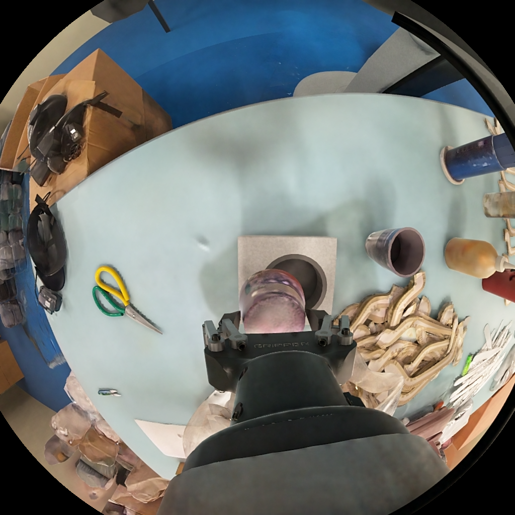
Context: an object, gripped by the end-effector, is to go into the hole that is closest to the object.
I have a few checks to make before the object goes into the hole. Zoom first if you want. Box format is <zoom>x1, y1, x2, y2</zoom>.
<zoom>160, 190, 360, 390</zoom>
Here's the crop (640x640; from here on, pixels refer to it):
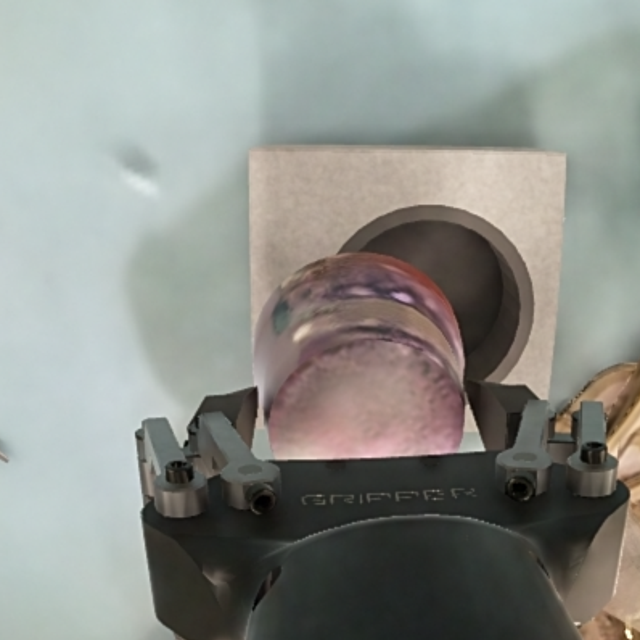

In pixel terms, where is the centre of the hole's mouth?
(427, 314)

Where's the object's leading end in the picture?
(356, 353)

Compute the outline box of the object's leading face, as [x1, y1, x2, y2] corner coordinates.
[252, 252, 458, 443]

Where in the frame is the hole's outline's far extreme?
(441, 400)

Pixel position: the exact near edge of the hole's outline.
(411, 221)

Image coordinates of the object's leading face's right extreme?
(459, 332)

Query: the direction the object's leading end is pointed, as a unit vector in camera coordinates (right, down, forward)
[0.01, -0.20, 0.98]

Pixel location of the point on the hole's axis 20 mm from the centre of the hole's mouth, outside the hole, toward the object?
(432, 328)

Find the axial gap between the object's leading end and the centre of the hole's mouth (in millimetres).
35.0 mm

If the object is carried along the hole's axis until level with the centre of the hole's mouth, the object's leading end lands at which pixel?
(356, 326)

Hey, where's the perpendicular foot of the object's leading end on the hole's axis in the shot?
(437, 340)

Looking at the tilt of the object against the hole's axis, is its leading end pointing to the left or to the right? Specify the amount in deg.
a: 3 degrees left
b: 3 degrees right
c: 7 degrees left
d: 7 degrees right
a

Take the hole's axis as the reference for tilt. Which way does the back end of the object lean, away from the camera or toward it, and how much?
Away from the camera, 4 degrees.

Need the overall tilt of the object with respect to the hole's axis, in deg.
5 degrees
